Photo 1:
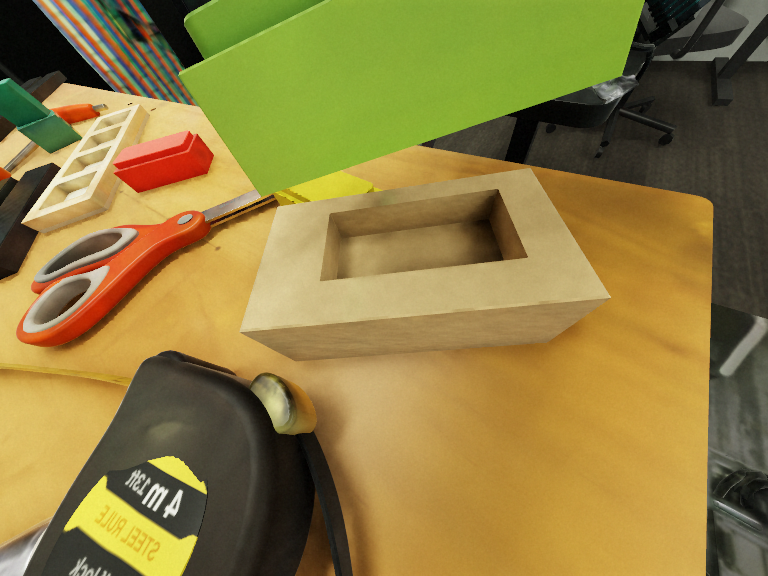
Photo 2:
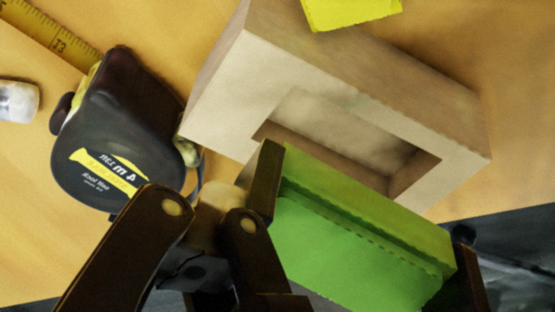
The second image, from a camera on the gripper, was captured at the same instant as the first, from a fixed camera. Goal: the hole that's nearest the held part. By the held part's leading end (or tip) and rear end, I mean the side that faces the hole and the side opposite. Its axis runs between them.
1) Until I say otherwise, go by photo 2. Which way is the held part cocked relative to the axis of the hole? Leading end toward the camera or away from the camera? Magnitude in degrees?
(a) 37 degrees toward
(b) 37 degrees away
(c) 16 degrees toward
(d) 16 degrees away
d

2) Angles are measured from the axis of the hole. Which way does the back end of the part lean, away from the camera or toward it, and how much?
Toward the camera, 16 degrees.

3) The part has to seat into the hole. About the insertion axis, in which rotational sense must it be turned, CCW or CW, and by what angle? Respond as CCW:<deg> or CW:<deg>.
CW:2

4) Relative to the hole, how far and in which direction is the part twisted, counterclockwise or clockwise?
It's twisted 2° counterclockwise.
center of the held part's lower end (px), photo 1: (408, 127)
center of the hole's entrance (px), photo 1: (414, 232)
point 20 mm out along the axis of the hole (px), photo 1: (411, 180)
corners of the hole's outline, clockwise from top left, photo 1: (328, 213), (497, 188), (529, 257), (320, 281)
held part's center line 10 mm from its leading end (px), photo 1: (397, 69)
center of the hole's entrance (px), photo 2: (346, 149)
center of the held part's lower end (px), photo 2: (342, 219)
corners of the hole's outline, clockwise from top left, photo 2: (293, 83), (443, 159), (389, 203), (250, 138)
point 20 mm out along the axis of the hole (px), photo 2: (344, 189)
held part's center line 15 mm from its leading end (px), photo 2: (341, 248)
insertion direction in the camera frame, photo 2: [0.11, -0.72, 0.68]
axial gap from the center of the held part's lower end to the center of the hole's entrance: 33.3 mm
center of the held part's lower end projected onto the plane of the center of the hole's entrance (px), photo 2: (345, 149)
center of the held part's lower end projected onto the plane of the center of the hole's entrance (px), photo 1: (413, 233)

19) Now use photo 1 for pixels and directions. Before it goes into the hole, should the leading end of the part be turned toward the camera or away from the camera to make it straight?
away

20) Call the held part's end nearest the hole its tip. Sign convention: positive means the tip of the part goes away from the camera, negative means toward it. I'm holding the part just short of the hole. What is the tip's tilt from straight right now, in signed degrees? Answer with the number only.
-14
